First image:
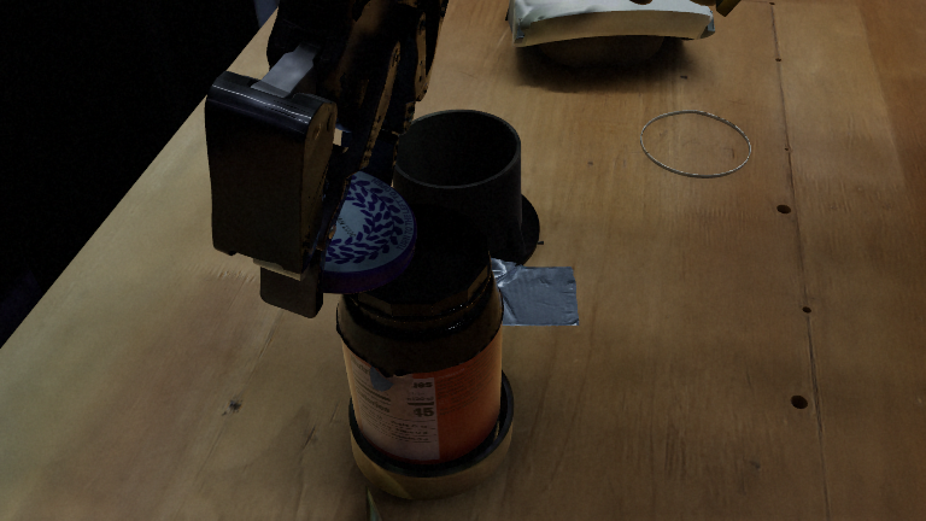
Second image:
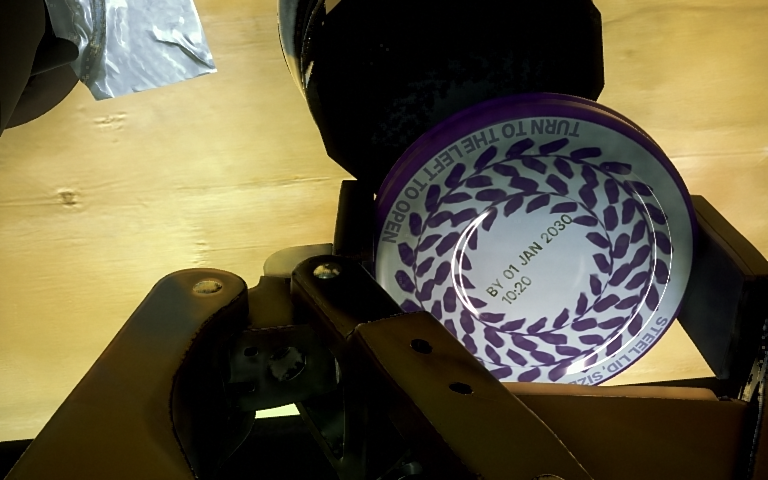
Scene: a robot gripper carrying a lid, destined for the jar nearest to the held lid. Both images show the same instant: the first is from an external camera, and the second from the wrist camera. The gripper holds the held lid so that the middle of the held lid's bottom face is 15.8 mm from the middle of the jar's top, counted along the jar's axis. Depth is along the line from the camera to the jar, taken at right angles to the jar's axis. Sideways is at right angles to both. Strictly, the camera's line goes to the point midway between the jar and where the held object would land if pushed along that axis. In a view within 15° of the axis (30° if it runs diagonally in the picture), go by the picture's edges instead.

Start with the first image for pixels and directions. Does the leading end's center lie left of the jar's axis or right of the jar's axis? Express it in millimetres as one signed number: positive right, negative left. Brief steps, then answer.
Leading end at [330, 232], jar at [415, 251]
Gap along the axis ≈ 15.8 mm
Pushed straight on, it lands at [335, 261]
Its miss has a component of 80.7 px left
Scale that way ≈ 2.5 px/mm
Offset = 80.7 / 2.5 = 32.3 mm
Answer: -32.3
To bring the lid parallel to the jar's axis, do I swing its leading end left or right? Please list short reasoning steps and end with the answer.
Leading end at [330, 232]
10 mm back along its center line: [333, 213]
If it were straight, that would be at [326, 213]
The difference has a component of 6.8 px right
At about 2.68 px/mm, that's 6.8 / 2.68 = 2.5 mm
Its tail end leans asin(2.5 / 10) = 14° that way, so its leading end points left
Answer: right
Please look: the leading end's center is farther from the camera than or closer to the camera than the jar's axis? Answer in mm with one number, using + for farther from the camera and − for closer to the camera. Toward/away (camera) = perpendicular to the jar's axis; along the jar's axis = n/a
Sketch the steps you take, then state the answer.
The first image: leading end at [330, 232], jar at [415, 251]
The second image: leading end at [525, 249], jar at [458, 87]
Let g be the gap along the axis, d the offset away from the first image's camera, and s the offset to the right in the first image
s ≈ -32.3 mm
In the first image it looks 9.7 mm out along the axis: 0.72 g + 0.69 d + 0.05 s = 9.7
In the second image it looks 0.9 mm across the axis (right is positive): -1.0 d - 0.02 s = 0.9
Solving: g = 16.0 mm, d = -0.3 mm
Answer: -0.3
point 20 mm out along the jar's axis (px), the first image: [412, 213]
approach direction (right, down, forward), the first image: [0.02, 0.71, 0.70]
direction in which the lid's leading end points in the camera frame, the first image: [-0.24, 0.72, 0.66]
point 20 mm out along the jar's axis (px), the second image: [478, 140]
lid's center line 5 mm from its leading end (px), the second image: [529, 260]
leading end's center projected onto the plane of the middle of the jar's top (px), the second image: [507, 205]
